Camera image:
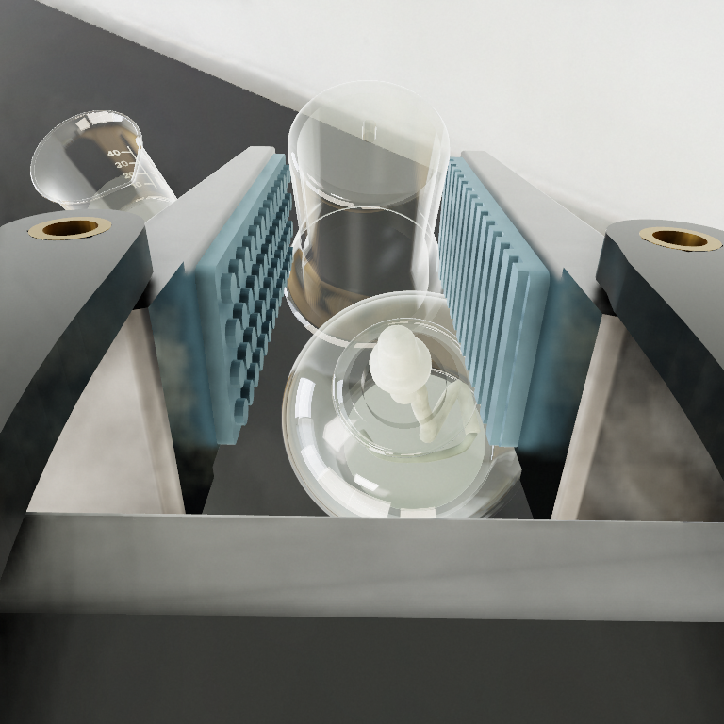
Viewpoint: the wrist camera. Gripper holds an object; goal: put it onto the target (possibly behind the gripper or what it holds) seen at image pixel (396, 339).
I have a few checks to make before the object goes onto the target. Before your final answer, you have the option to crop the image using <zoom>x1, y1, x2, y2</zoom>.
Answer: <zoom>270, 110, 530, 370</zoom>
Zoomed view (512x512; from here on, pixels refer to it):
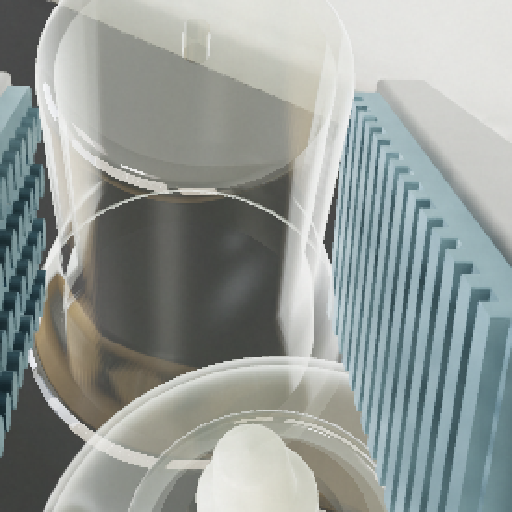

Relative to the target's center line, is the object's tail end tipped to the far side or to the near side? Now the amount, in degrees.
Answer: Near side, 2°

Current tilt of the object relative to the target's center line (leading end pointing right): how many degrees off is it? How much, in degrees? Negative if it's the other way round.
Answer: -8
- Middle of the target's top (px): (248,451)
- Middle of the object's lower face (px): (187,327)
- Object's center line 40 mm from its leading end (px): (195,54)
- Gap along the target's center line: 33.1 mm
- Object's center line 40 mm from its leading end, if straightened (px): (123,54)
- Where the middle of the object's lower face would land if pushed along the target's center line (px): (217,453)
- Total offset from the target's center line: 4.2 mm
